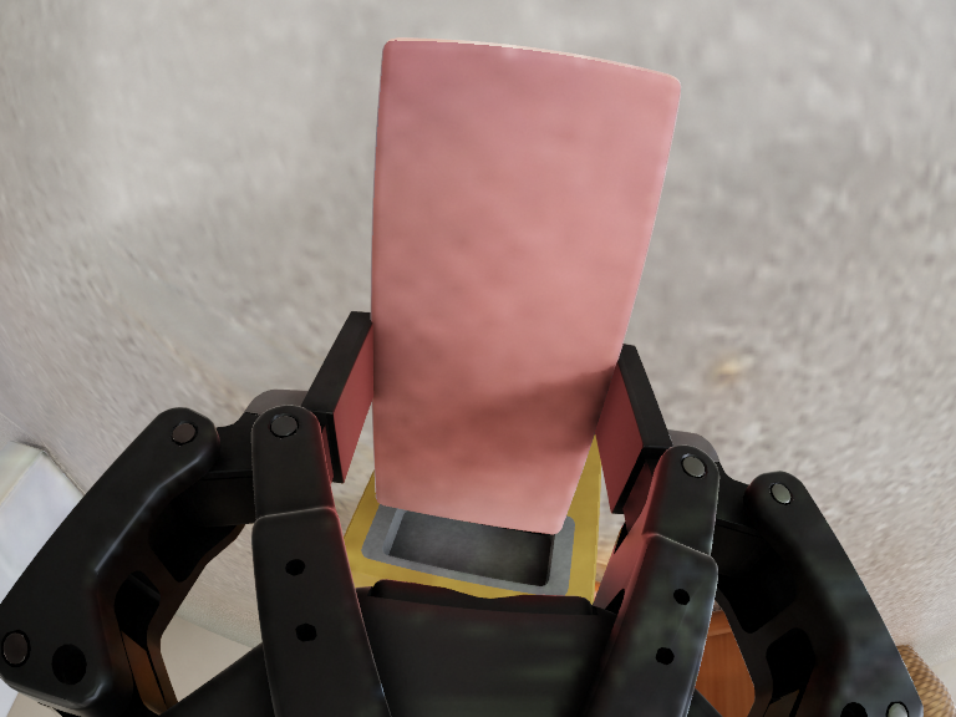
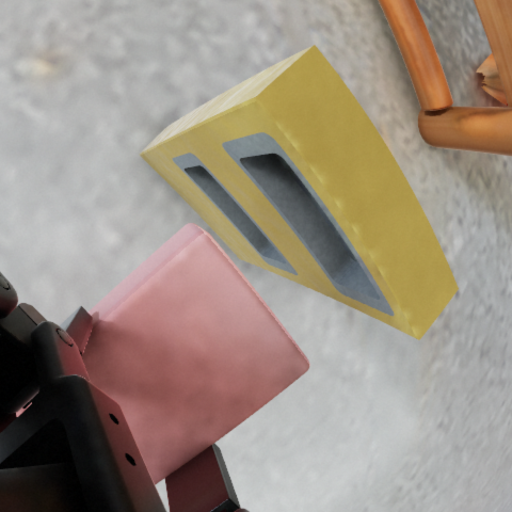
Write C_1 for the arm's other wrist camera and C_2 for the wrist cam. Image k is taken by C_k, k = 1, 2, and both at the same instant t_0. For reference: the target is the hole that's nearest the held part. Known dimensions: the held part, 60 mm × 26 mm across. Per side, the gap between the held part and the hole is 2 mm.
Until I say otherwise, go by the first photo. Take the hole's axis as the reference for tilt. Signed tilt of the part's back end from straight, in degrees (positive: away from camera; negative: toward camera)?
+7°

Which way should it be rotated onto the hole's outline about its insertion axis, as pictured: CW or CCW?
CW

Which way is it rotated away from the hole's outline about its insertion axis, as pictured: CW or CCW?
CCW

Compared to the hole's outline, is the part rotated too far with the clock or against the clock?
against

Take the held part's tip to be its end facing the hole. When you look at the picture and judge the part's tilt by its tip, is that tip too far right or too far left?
The tip is too far left.

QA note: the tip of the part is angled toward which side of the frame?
Left

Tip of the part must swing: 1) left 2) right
2
